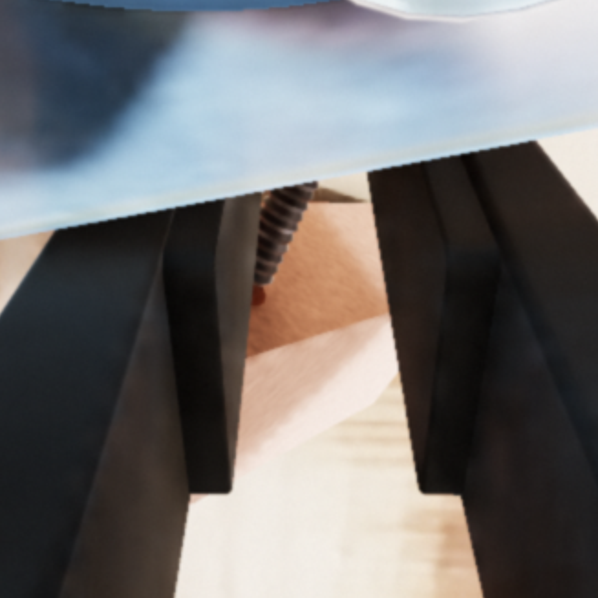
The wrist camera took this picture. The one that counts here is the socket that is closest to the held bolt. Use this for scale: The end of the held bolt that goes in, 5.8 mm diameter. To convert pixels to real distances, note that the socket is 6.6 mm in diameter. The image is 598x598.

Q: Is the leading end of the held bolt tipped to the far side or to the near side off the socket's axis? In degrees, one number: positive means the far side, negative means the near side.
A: -8

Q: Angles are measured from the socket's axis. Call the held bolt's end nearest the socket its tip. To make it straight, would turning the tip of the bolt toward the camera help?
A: No

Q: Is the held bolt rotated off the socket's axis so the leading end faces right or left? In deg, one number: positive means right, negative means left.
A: +9

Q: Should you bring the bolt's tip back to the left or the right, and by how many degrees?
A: The left, 9°

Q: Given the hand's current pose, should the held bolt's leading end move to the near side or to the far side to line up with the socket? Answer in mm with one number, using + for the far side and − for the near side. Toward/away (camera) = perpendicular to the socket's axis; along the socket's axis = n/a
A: -2

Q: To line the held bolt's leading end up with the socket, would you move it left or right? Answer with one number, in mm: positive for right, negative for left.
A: 0
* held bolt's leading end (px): (250, 276)
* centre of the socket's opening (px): (244, 285)
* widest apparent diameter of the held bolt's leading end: 44 px
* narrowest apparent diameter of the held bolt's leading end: 17 px
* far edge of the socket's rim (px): (251, 274)
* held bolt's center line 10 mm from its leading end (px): (284, 207)
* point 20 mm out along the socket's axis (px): (331, 161)

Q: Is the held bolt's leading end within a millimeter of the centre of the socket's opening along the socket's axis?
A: yes
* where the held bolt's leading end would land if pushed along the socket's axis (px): (248, 279)
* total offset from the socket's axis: 2 mm
